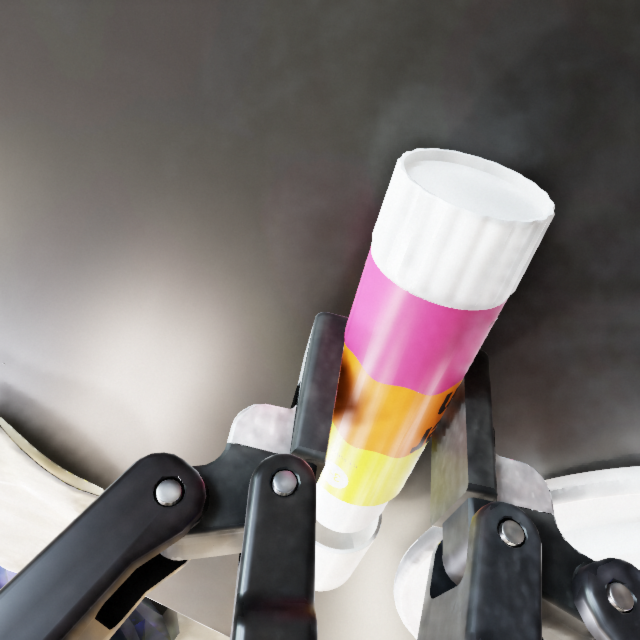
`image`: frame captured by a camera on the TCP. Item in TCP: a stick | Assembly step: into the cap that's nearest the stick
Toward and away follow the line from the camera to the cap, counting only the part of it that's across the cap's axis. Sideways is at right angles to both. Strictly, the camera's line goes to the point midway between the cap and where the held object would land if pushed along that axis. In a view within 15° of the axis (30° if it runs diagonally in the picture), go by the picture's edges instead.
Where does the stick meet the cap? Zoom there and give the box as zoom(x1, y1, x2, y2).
zoom(220, 230, 570, 580)
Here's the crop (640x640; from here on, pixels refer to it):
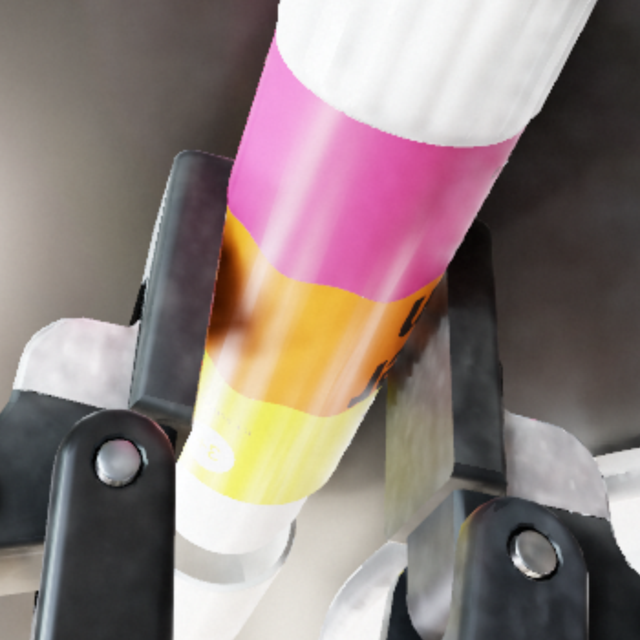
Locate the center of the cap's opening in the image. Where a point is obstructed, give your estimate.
(214, 505)
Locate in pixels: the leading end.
(222, 488)
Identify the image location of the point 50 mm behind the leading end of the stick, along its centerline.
(304, 295)
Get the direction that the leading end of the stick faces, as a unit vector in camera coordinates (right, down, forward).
[-0.20, 0.76, 0.62]
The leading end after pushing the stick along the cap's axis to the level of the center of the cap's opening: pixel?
(214, 504)
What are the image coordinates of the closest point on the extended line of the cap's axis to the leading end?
(222, 488)
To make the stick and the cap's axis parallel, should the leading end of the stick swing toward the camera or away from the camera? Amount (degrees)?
0 degrees
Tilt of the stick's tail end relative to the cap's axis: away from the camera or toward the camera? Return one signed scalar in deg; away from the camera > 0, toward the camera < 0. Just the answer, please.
0
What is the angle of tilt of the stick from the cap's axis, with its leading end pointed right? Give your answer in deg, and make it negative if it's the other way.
2
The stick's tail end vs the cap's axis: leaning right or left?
left
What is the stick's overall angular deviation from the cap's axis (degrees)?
2 degrees
